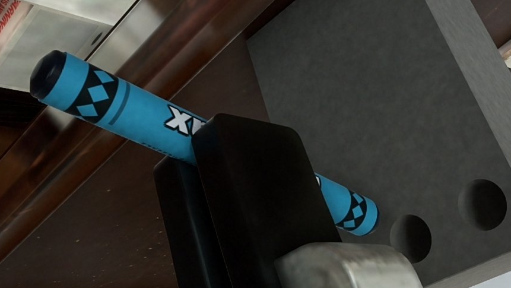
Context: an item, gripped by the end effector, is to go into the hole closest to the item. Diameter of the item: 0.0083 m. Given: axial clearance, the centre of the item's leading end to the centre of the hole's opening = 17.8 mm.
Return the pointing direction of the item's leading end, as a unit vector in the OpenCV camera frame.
[0.71, 0.43, 0.55]

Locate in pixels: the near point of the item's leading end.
(383, 220)

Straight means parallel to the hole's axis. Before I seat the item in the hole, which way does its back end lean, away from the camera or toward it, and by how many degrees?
Away from the camera, by 8 degrees.

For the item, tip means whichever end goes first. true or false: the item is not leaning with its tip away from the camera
true

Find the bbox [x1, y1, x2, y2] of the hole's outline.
[389, 214, 431, 263]

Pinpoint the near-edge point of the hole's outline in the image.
(431, 238)

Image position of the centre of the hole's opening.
(410, 238)

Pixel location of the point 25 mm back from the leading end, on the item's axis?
(290, 184)

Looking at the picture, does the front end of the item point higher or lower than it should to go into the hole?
lower

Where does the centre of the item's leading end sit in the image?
(371, 220)

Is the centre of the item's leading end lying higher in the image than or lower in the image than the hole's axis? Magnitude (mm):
4.1 mm higher

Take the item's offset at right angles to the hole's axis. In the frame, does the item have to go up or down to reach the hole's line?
It has to go down in the frame.

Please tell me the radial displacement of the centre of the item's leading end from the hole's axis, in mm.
4.1
